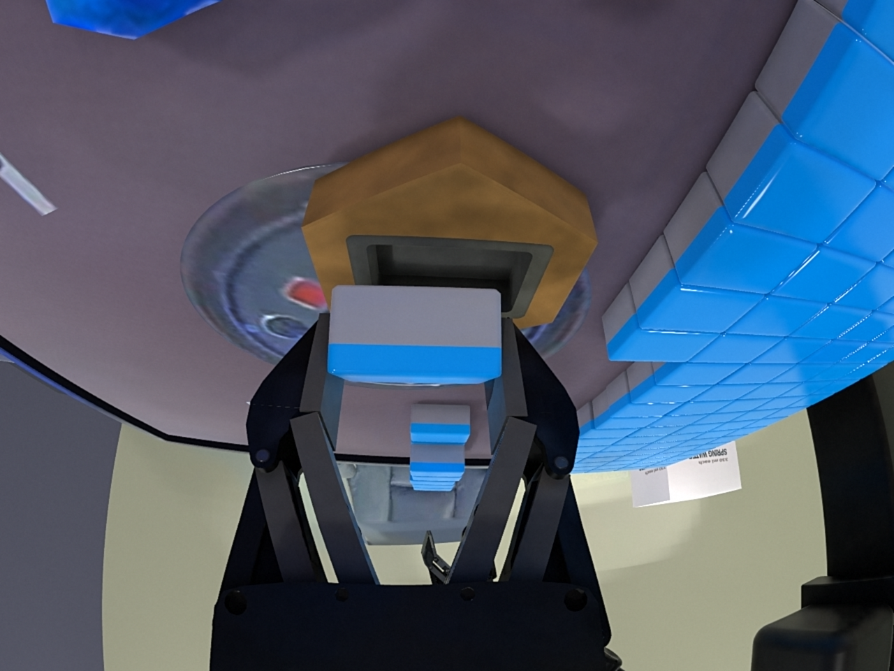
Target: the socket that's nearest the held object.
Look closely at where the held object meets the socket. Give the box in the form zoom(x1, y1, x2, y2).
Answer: zoom(240, 80, 640, 480)
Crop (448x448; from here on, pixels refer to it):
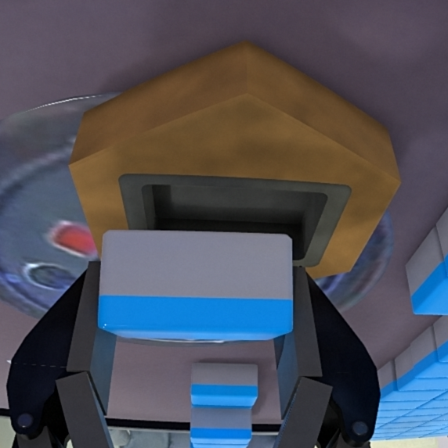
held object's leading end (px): (197, 247)
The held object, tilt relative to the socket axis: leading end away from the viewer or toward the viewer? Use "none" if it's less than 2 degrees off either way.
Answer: toward
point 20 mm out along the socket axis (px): (230, 281)
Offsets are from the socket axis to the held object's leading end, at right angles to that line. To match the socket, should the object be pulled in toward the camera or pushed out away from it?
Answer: Pushed out
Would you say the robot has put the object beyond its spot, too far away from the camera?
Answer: No
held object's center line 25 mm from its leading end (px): (195, 330)
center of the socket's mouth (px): (231, 226)
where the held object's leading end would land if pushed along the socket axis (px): (199, 215)
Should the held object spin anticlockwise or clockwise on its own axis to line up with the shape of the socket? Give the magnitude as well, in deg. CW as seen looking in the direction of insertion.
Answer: anticlockwise, 1 degree
